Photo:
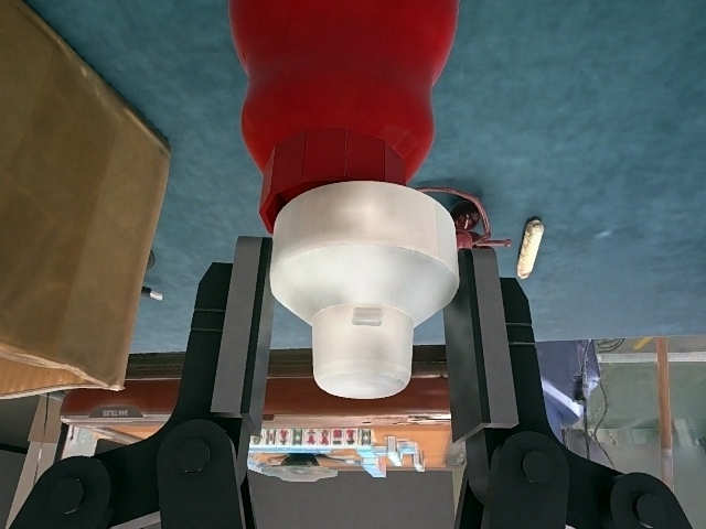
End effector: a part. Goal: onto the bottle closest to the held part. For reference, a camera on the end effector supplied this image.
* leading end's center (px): (364, 234)
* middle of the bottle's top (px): (333, 220)
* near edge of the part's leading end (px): (368, 179)
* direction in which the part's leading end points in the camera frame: [0.02, -0.88, 0.47]
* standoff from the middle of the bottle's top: 5.2 mm
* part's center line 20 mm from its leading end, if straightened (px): (363, 314)
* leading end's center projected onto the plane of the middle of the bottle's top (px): (364, 215)

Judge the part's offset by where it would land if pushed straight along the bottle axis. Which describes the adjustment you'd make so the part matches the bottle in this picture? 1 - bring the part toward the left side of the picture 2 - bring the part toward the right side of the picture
1

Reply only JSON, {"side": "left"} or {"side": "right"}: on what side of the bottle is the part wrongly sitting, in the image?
{"side": "right"}

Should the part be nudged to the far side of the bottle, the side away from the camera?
Yes

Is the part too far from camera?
No

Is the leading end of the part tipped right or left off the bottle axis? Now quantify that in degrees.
0 degrees
